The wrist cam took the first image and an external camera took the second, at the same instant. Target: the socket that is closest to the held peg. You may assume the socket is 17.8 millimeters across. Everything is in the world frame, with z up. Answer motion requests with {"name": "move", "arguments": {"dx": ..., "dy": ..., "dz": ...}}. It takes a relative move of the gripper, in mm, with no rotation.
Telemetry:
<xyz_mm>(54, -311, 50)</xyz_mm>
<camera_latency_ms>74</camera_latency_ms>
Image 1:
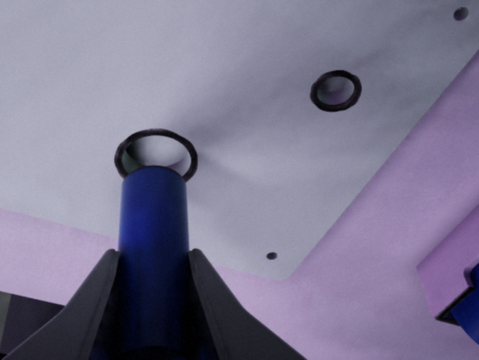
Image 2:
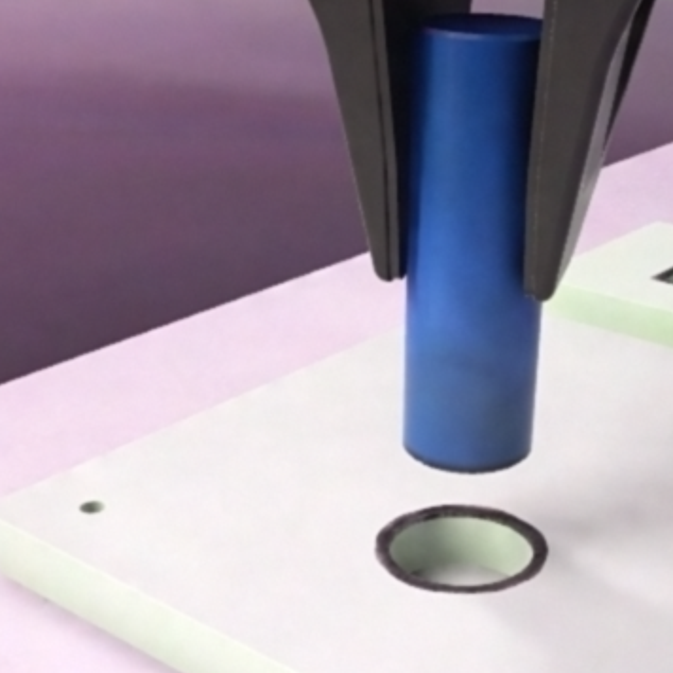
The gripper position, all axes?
(54, -311, 50)
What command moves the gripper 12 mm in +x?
{"name": "move", "arguments": {"dx": 12, "dy": 0, "dz": 0}}
